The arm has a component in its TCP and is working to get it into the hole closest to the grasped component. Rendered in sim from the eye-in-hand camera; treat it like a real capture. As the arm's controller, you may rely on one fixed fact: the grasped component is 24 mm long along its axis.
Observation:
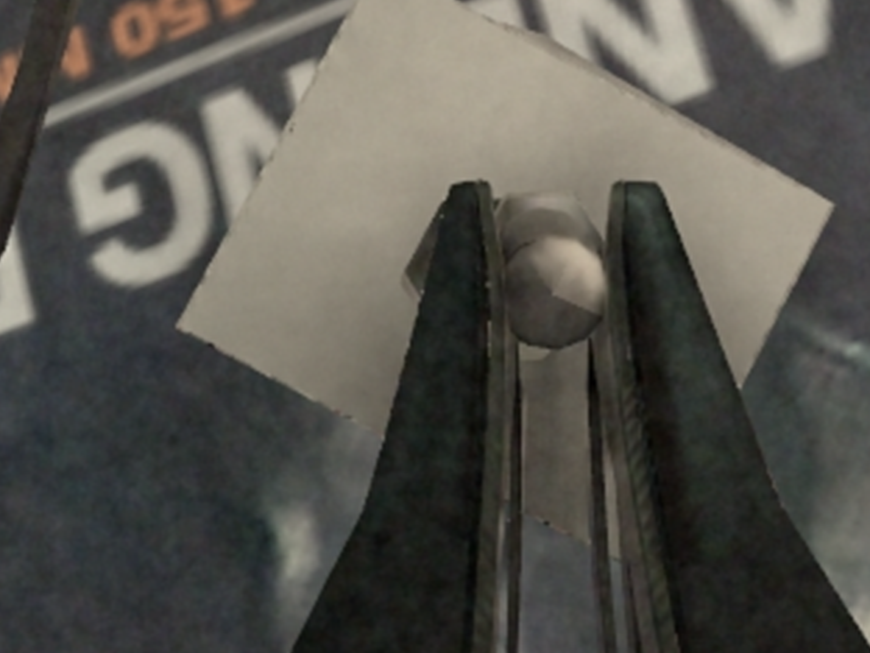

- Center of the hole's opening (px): [493, 279]
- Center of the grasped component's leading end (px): [539, 246]
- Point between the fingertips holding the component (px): [543, 235]
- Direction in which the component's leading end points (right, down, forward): [-0.07, -0.03, 1.00]
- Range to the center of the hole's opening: 16.6 cm

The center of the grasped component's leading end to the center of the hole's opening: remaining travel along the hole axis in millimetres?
Hard to tell when looking along the axis: roughly 0 to 10 mm. A side view would help.
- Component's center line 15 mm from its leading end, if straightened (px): [548, 258]
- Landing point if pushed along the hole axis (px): [535, 241]

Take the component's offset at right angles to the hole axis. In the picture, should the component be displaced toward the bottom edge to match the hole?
Yes

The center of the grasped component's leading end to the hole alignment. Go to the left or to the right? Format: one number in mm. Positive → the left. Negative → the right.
4.0

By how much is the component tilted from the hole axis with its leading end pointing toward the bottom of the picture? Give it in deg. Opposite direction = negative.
-5
